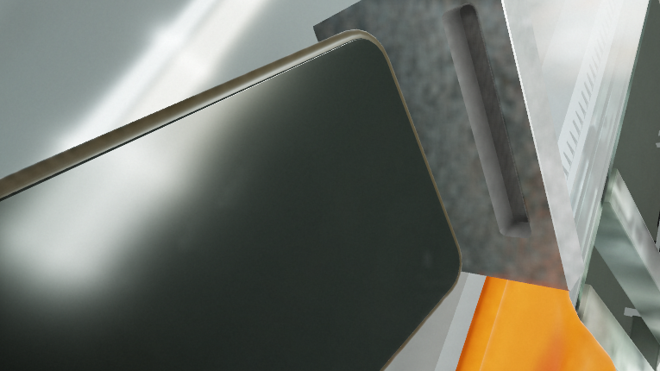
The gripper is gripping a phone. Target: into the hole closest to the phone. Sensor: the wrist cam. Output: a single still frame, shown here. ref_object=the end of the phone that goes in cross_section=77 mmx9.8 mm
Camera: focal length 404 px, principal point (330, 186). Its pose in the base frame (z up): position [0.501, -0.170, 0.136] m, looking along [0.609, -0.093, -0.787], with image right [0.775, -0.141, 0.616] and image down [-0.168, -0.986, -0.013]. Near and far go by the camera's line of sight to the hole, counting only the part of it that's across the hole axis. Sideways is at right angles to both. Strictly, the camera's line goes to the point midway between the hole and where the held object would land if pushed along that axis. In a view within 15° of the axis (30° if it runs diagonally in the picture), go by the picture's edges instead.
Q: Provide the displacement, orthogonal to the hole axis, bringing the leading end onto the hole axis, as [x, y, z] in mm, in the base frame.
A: [1.3, -4.6, 3.6]
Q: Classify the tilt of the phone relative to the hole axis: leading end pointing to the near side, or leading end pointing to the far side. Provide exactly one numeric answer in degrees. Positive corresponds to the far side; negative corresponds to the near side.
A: -2
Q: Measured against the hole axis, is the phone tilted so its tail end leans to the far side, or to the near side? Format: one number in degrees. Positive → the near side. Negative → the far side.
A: -2
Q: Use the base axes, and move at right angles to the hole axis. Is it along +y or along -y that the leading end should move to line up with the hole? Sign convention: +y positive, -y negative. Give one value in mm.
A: -5
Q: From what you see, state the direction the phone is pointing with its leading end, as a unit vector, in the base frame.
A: [0.94, 0.33, 0.02]
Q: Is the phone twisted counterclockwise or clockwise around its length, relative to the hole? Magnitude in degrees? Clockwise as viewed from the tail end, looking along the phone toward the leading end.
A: counterclockwise, 1 degree
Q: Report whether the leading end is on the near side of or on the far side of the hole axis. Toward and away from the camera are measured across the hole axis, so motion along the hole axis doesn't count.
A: far side
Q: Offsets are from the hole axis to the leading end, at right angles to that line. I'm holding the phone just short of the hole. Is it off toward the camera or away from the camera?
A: It's off away from the camera.
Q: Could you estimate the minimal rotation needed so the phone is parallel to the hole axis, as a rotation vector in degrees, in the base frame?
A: [0, 1, -3]
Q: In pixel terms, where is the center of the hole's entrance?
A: (488, 131)
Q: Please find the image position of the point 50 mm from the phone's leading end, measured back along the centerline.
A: (281, 264)
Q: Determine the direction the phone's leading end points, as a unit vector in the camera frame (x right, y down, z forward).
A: [0.70, -0.49, 0.53]
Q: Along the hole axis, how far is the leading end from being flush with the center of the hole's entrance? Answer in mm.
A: 32 mm
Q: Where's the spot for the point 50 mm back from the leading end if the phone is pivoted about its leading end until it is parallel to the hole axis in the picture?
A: (278, 254)
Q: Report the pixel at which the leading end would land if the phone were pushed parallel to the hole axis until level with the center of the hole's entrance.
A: (474, 119)
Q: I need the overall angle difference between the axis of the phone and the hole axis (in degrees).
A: 3 degrees
